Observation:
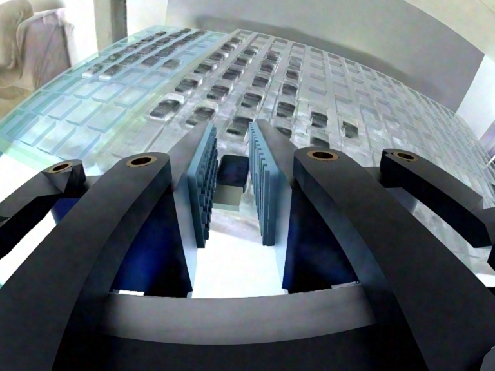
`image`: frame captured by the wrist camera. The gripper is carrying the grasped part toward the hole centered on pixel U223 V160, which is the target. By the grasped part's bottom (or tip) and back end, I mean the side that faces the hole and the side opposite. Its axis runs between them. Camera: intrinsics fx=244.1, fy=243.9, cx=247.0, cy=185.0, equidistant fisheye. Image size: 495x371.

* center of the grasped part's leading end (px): (231,186)
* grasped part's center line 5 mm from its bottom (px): (231,179)
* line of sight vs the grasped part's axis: 38.2 deg
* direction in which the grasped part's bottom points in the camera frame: [-0.01, 0.62, 0.79]
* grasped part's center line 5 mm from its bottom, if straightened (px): (233,179)
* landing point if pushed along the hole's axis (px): (230,193)

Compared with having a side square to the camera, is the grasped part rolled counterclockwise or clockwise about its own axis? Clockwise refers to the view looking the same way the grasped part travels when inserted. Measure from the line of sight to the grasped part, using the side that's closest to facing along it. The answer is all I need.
clockwise

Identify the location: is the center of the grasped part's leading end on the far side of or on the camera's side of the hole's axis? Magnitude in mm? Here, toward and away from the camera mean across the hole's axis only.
camera's side, 22 mm

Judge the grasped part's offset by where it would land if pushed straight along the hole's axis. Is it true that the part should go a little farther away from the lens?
Yes

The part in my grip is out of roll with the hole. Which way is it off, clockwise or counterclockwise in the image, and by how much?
Counterclockwise, by 5.4°.

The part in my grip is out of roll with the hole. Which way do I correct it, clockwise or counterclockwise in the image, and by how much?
Clockwise, by 5.4°.

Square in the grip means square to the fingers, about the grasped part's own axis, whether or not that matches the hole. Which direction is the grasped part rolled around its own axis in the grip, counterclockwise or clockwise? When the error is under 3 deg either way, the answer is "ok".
clockwise

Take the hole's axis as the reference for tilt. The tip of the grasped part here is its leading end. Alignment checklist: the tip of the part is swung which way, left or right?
right

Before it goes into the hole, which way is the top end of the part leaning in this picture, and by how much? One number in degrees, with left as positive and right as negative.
8.7°

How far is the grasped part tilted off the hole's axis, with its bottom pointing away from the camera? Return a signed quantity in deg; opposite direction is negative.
2.2
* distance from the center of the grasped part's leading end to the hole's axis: 23 mm
